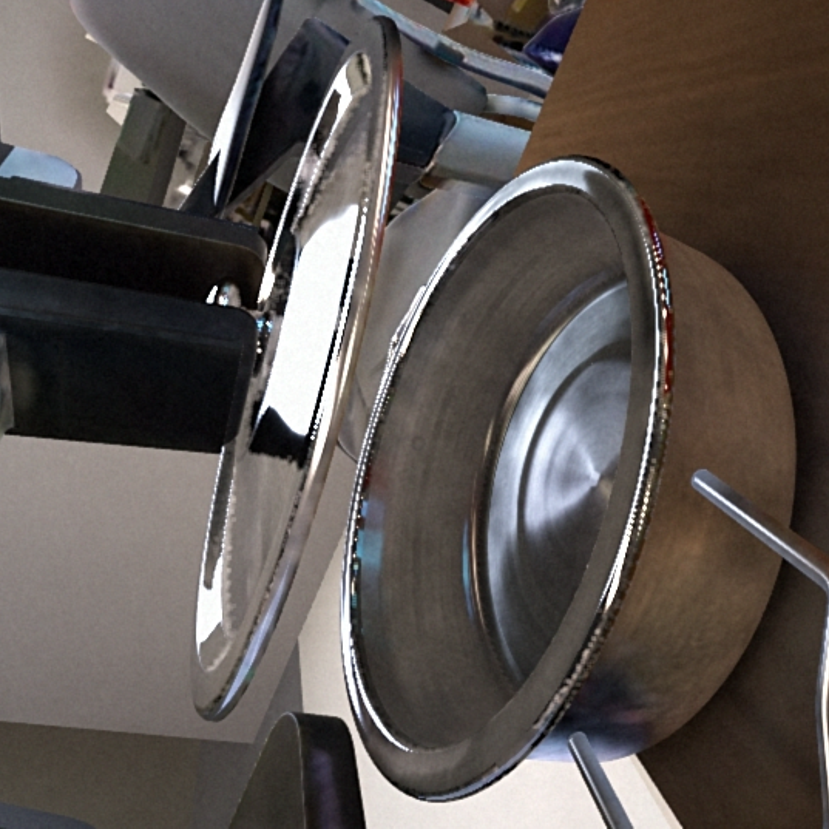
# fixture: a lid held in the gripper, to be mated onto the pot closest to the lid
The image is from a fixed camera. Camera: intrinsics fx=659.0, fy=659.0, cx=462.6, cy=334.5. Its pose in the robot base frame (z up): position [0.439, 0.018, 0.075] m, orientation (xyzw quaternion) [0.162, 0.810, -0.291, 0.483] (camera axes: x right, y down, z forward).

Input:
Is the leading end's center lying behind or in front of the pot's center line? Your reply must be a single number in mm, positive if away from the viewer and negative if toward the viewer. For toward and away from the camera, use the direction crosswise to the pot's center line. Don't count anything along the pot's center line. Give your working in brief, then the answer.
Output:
Leading end at (290, 350), pot at (451, 436)
Gap along the axis ≈ 29.6 mm
Pushed straight on, it lands at (461, 404)
Its miss has a component of 0.3 px toward the viewer
Scale that way ≈ 2.35 px/mm
Offset = 0.3 / 2.35 = 0.1 mm
Answer: -0.1
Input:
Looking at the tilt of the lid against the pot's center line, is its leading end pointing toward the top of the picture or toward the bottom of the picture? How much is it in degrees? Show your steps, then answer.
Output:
Leading end at (290, 350)
10 mm back along its center line: (222, 334)
If it were straight, that would be at (223, 329)
The difference has a component of 5.7 px toward the bottom of the picture
At about 6.88 px/mm, that's 5.7 / 6.88 = 0.8 mm
Its back end leans asin(0.8 / 10) = 5° that way, so its leading end points toward the top of the picture
Answer: 5° up
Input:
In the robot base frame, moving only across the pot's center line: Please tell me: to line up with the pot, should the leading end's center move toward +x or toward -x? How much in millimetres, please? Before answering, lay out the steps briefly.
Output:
Move toward the bottom of the picture ≈ 5.6 mm, along [0.57, 0.82, 0.00]
Move away from the viewer ≈ 0.1 mm, along [0.82, -0.57, 0.00]
x: 5.6 × 0.57 + 0.1 × 0.82 = 3.3 mm
Answer: 3.3 mm +x
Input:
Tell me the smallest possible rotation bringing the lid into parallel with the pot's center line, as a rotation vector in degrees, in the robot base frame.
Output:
[4, -3, 0]
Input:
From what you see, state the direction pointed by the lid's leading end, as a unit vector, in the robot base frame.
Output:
[-0.05, -0.07, -1.00]
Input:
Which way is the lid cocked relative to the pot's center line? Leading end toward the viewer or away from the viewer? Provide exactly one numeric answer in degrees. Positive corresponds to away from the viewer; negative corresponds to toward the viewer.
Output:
0
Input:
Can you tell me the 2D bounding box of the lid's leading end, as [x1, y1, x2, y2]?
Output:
[209, 21, 413, 717]
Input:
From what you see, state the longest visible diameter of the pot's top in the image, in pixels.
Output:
671
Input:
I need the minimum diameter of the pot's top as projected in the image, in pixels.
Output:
284
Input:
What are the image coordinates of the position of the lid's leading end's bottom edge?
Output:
(209, 677)
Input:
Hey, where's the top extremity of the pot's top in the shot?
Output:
(534, 161)
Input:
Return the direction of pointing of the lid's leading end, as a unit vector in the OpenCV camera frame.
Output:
[0.90, 0.24, 0.37]
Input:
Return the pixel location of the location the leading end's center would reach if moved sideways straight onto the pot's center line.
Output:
(278, 385)
